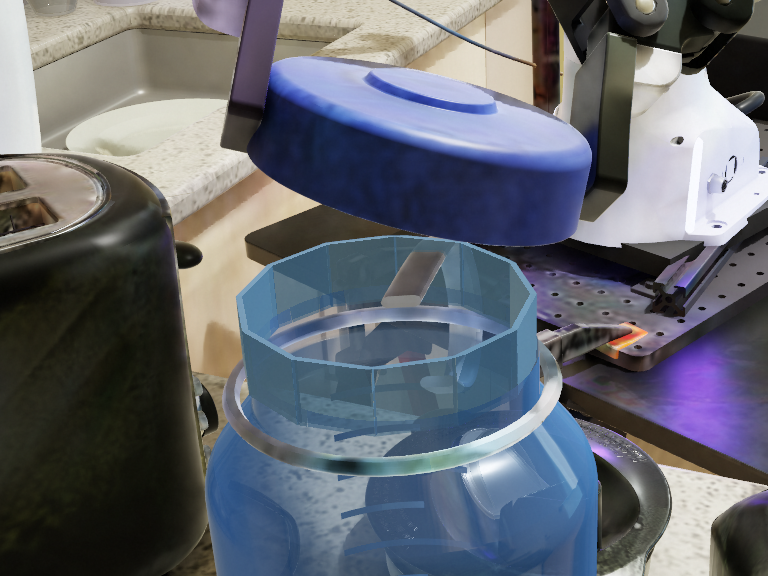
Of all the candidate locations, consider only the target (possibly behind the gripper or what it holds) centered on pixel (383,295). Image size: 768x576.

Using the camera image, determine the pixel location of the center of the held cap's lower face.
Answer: [412, 188]

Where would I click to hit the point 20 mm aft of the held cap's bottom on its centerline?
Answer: [434, 100]

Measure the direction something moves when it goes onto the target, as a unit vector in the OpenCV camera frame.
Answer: [0.05, 0.90, 0.44]

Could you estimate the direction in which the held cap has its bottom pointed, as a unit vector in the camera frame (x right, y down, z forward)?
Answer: [-0.22, 0.91, 0.36]

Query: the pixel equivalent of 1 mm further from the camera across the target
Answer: 2.0

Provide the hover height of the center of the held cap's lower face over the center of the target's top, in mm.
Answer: 22.8 mm

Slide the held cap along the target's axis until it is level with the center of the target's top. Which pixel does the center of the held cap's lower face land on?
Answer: [416, 282]

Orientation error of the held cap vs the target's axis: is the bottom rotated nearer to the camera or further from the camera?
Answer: nearer

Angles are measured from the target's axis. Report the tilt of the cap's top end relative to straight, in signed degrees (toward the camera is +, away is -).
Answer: -4°

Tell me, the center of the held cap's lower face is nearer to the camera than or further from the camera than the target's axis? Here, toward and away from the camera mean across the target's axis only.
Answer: further

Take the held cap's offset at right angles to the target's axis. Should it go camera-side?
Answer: Yes.

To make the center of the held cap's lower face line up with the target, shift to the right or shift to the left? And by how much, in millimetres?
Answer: left, 7.5 mm

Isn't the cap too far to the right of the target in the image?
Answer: Yes

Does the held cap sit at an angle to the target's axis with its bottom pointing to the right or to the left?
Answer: left

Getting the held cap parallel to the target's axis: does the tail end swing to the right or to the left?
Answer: left
